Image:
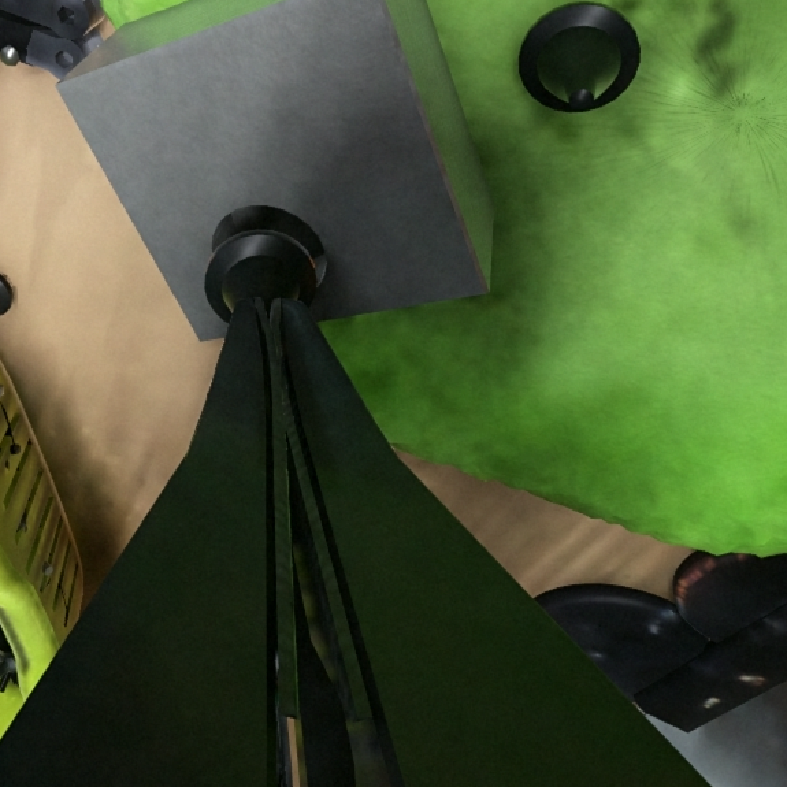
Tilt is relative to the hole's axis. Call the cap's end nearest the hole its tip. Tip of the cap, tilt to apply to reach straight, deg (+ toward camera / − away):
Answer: 13°

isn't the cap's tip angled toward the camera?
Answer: no

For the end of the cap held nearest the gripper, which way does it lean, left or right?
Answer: right

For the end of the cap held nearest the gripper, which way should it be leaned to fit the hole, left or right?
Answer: left
